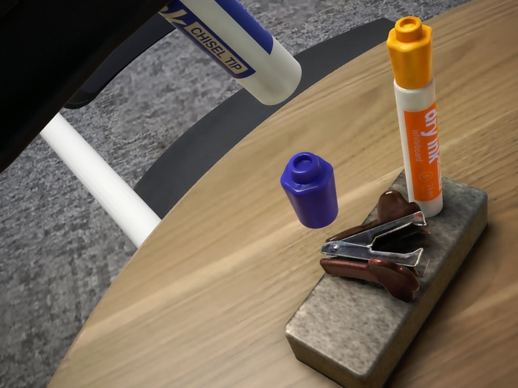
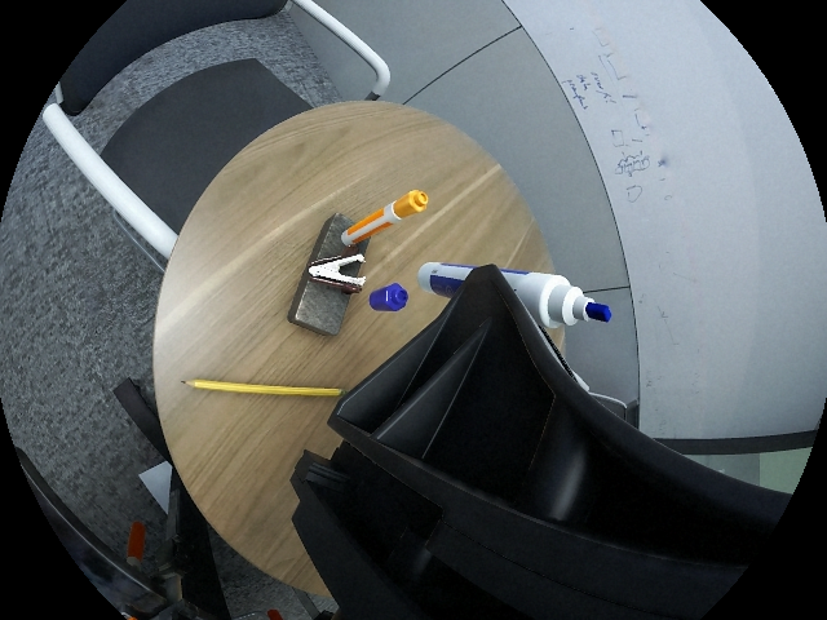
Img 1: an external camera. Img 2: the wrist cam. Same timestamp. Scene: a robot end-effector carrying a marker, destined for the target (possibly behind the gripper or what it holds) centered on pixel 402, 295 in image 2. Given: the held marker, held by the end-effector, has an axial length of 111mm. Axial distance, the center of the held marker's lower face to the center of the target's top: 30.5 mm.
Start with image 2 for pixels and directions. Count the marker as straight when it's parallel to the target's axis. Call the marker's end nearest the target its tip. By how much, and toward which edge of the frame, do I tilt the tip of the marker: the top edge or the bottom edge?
11.2° toward the bottom edge
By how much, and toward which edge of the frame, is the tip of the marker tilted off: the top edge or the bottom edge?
11.2° toward the top edge
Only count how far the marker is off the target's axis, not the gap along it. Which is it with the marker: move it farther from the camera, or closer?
Move it farther from the camera, 1.6 mm.
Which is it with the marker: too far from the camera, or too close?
Too close to the camera, 1.6 mm.
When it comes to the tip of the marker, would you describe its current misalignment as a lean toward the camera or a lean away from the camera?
Away
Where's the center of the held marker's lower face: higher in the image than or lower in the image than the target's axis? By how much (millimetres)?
Higher, 7.6 mm
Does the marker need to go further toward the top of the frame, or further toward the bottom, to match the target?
Further toward the bottom
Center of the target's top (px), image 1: (302, 162)
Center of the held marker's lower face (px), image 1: (279, 82)
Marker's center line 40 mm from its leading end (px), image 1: (199, 6)
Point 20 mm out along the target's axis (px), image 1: (289, 120)
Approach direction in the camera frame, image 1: [0.26, 0.64, 0.72]
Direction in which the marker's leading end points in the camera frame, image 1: [0.58, 0.40, 0.71]
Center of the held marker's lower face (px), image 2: (430, 277)
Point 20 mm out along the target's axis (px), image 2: (422, 291)
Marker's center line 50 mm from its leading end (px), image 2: (482, 287)
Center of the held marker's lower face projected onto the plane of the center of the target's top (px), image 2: (398, 285)
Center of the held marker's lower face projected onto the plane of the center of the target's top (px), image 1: (298, 147)
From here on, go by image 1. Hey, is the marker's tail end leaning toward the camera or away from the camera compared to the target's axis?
Toward
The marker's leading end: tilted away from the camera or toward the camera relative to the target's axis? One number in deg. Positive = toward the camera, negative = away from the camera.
-6.6
